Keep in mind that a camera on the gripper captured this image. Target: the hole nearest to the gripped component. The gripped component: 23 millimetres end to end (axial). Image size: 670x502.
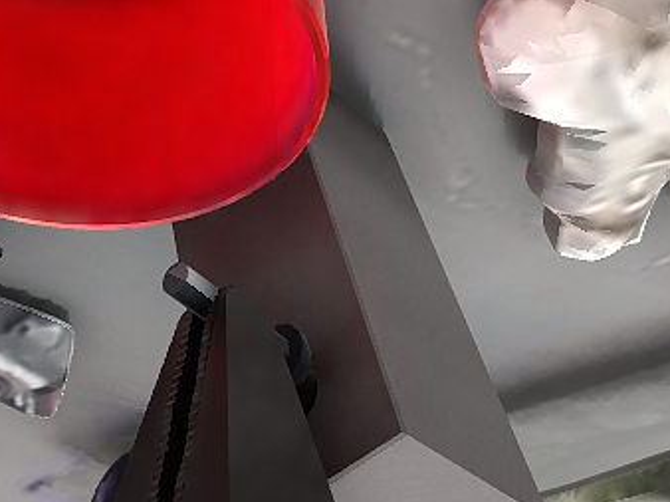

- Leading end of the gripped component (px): (297, 367)
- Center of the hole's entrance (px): (291, 394)
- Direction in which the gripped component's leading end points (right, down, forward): [0.68, 0.56, 0.48]
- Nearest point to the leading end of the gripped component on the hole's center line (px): (283, 390)
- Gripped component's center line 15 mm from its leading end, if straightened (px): (208, 313)
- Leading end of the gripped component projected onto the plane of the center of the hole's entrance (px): (304, 372)
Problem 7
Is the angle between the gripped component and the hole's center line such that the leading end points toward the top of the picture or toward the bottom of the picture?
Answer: Down
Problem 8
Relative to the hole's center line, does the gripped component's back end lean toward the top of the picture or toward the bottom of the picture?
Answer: Up
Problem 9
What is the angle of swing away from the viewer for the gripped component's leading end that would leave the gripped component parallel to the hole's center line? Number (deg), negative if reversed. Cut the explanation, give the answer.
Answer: 0
